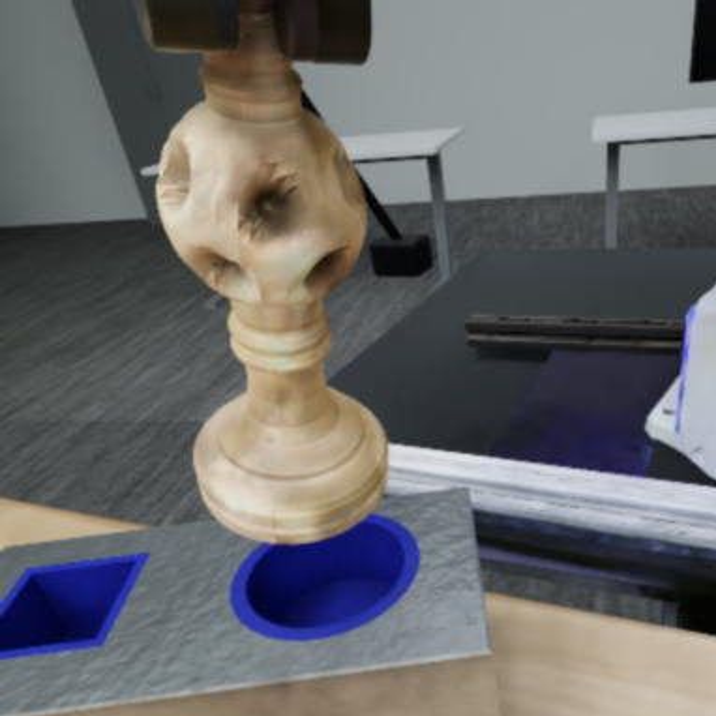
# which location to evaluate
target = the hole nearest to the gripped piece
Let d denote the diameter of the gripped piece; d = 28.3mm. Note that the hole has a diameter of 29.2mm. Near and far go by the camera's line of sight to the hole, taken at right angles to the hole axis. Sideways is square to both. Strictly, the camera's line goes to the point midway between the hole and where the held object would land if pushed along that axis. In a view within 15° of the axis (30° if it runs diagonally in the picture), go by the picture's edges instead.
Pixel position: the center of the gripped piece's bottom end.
(297, 476)

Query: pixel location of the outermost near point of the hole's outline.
(342, 621)

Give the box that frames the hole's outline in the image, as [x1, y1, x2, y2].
[246, 520, 404, 628]

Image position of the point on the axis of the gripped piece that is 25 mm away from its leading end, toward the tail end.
(284, 343)

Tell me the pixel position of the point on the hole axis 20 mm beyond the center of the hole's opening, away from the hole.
(299, 479)

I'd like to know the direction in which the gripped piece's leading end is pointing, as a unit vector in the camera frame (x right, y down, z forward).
[-0.14, 0.68, 0.72]

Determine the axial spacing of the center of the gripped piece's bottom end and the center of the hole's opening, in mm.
24

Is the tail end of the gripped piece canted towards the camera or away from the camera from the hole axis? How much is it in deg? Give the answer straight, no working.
16° towards

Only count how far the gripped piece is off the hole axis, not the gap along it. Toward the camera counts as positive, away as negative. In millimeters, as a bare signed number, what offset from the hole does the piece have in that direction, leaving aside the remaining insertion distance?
5

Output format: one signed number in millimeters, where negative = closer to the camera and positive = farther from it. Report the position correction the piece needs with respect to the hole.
5

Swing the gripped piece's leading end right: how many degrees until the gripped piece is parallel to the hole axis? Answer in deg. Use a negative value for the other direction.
+7

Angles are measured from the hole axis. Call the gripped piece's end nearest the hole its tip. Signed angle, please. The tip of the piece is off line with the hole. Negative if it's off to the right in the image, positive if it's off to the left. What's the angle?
7°

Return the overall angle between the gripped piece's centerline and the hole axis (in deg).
18

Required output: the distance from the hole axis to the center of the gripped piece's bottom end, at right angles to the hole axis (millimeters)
5
